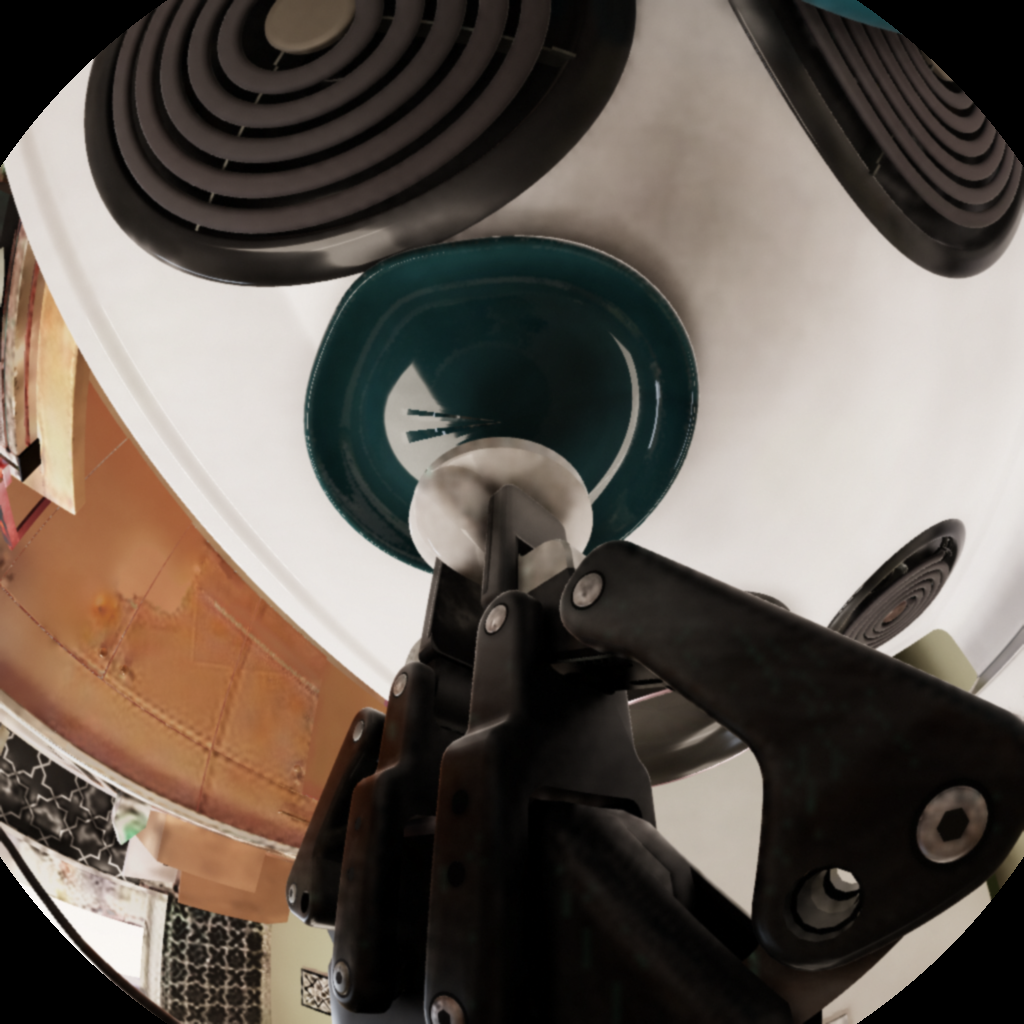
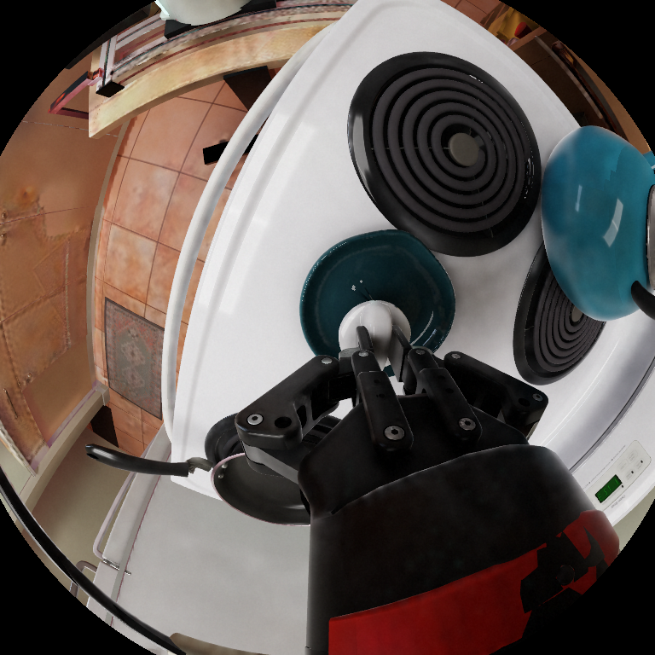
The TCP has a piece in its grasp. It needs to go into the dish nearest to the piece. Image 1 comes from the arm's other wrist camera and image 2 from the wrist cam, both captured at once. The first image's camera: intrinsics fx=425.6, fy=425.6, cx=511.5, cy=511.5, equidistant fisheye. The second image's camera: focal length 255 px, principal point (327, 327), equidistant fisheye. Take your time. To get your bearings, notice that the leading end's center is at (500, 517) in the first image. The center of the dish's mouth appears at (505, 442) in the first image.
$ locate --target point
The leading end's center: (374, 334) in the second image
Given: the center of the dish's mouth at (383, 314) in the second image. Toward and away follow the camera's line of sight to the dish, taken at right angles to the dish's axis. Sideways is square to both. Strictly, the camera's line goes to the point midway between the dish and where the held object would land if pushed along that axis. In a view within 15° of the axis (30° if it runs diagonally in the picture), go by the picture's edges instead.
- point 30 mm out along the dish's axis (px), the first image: (513, 500)
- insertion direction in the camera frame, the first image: [-0.07, -0.62, 0.78]
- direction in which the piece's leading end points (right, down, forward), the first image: [-0.03, -0.60, 0.80]
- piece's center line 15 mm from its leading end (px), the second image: (378, 344)
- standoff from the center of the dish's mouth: 21 mm
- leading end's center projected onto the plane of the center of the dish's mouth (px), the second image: (369, 322)
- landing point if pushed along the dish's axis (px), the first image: (497, 476)
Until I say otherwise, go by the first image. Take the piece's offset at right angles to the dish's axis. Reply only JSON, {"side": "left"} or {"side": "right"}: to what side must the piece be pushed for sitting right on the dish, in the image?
{"side": "right"}
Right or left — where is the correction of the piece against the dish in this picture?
Right
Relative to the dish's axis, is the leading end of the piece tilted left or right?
right
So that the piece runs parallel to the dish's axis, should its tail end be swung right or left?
right
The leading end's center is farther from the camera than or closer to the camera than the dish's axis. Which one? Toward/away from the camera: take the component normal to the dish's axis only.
farther
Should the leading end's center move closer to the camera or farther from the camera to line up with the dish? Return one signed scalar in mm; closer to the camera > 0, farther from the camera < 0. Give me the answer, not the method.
12
